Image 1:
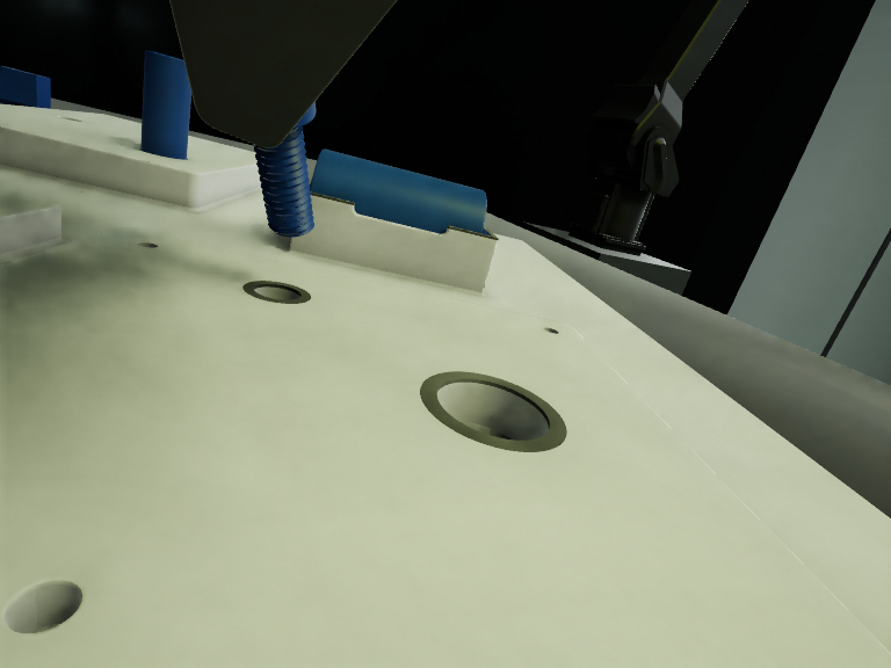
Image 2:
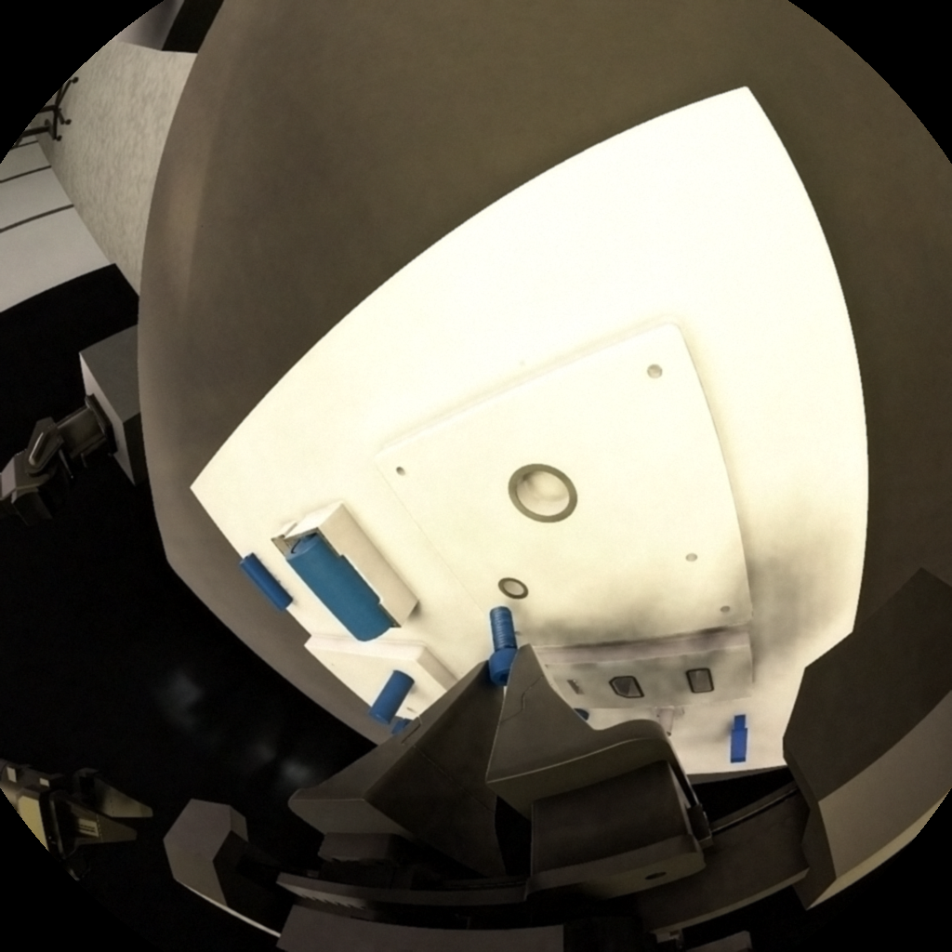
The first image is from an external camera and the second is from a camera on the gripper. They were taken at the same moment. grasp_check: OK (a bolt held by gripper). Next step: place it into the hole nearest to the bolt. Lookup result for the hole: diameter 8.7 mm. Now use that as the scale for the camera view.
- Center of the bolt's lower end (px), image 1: (291, 225)
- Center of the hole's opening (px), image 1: (277, 291)
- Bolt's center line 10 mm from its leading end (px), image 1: (284, 175)
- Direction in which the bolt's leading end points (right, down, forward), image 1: [-0.09, 0.70, 0.71]
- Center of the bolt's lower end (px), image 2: (500, 612)
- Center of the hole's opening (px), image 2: (513, 588)
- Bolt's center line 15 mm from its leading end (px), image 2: (505, 645)
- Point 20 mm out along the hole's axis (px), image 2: (495, 628)
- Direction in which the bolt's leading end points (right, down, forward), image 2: [-0.07, -0.51, 0.86]
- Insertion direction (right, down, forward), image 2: [0.38, -0.53, 0.76]
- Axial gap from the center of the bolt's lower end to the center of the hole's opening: 13.2 mm
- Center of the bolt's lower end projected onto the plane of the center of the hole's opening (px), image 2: (511, 587)
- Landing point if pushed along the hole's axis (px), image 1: (282, 292)
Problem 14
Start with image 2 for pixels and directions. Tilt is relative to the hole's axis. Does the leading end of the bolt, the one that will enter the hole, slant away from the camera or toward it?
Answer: away
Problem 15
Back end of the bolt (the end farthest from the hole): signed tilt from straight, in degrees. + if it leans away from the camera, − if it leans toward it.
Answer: -10°
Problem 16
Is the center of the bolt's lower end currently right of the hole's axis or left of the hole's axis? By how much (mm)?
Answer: Left, 0.7 mm
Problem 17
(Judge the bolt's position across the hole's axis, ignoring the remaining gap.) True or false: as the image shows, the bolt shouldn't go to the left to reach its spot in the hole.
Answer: True
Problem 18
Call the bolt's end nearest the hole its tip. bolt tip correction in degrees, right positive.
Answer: 25
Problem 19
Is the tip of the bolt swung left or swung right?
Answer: It's swung left.
